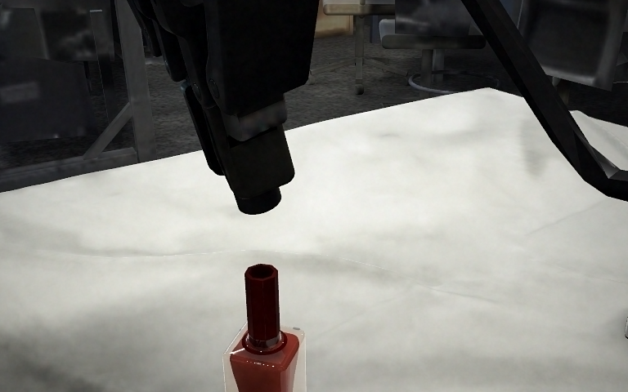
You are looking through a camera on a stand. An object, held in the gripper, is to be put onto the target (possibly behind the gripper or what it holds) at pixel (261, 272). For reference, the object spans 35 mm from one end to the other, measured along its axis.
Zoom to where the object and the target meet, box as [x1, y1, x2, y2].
[140, 150, 310, 320]
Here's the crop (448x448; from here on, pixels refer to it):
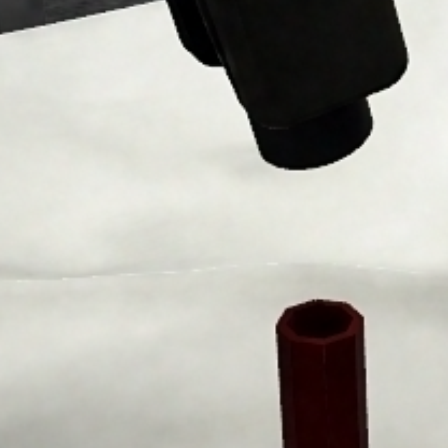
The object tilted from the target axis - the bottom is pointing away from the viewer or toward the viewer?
away
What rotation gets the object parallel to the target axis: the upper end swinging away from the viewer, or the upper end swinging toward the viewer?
away
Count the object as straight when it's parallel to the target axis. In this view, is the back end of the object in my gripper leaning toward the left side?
Yes
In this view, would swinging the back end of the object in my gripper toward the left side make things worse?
Yes
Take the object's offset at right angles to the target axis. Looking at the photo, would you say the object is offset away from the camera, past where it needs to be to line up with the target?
Yes
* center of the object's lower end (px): [316, 136]
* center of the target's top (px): [319, 321]
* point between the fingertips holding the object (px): [293, 65]
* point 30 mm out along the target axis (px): [310, 132]
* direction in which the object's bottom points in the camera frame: [0.20, 0.82, 0.53]
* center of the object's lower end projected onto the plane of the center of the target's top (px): [323, 292]
